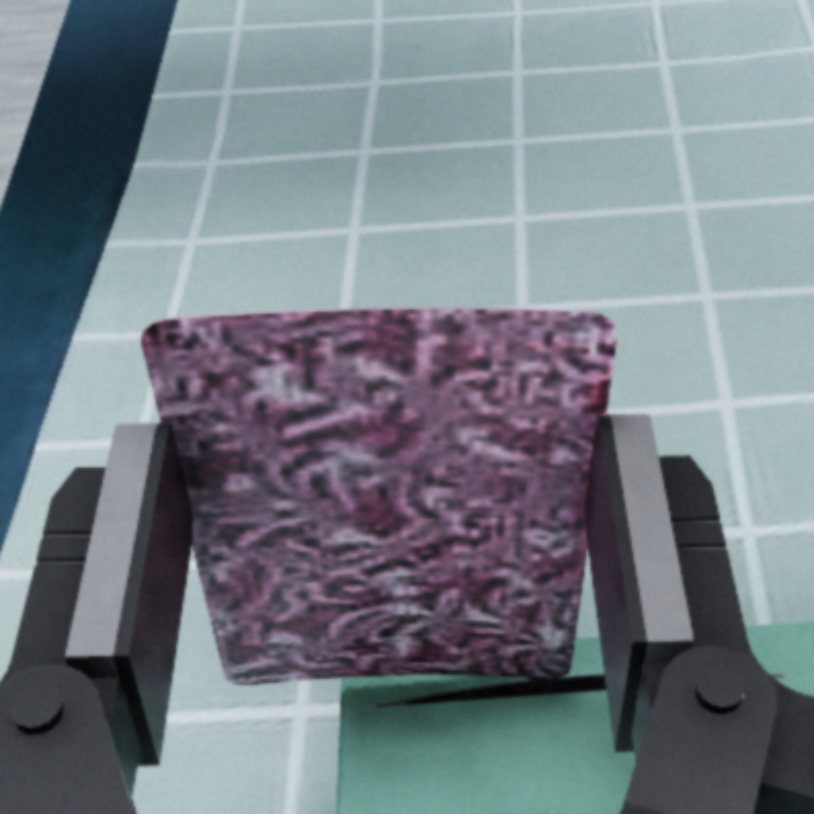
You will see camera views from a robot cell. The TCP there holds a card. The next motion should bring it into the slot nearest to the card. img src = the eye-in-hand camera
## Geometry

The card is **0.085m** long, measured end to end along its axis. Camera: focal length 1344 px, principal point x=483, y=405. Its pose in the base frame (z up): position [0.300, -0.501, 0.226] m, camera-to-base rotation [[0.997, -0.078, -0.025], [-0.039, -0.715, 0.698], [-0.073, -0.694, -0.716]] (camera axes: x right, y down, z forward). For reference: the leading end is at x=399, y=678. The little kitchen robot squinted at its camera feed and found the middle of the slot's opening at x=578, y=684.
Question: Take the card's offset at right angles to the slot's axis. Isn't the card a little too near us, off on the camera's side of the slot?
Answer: No
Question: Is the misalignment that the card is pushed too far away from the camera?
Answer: Yes
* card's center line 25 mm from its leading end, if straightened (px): x=379, y=587
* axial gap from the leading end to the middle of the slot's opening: 2.4 mm
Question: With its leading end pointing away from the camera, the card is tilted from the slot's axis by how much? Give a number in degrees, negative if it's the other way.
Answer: +4
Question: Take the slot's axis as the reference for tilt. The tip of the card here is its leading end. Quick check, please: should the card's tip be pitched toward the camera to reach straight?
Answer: Yes
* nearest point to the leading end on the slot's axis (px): x=578, y=676
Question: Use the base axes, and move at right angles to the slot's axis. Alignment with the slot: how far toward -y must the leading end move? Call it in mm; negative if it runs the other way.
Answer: +2.0
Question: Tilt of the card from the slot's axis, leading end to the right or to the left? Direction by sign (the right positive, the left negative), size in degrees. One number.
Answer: -5
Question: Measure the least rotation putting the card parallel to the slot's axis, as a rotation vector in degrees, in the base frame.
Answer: [-4, -5, 0]
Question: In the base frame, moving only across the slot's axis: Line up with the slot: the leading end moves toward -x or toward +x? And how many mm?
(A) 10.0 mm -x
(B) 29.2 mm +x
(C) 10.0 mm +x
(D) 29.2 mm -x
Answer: B
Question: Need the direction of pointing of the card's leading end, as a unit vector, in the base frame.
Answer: [-0.09, 0.07, -0.99]
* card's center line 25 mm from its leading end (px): x=394, y=595
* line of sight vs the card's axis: 29°
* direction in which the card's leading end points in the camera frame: [-0.02, 0.65, 0.76]
